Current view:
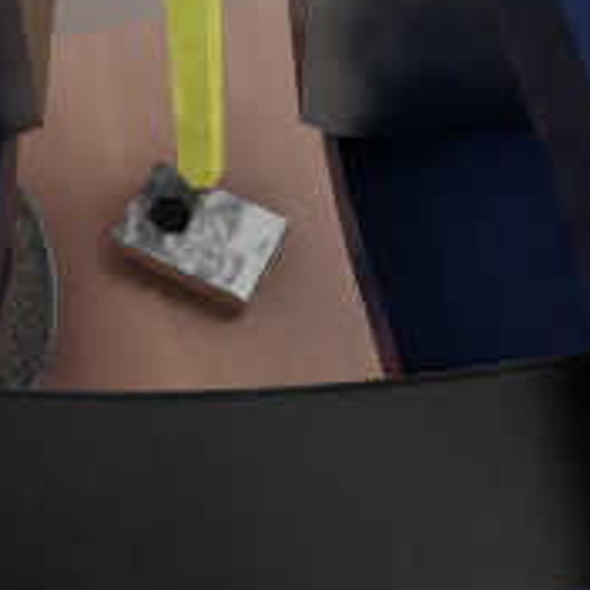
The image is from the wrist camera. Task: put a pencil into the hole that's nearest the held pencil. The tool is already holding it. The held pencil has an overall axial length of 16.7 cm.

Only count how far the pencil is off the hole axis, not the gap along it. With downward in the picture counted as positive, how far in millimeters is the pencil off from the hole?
-2.8 mm
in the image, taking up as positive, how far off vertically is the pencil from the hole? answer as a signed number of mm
+2.8 mm
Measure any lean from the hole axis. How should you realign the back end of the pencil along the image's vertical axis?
Tilt it down
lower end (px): (202, 196)
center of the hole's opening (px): (170, 215)
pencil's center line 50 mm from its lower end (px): (195, 68)
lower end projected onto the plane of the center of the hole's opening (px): (202, 201)
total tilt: 12.1°
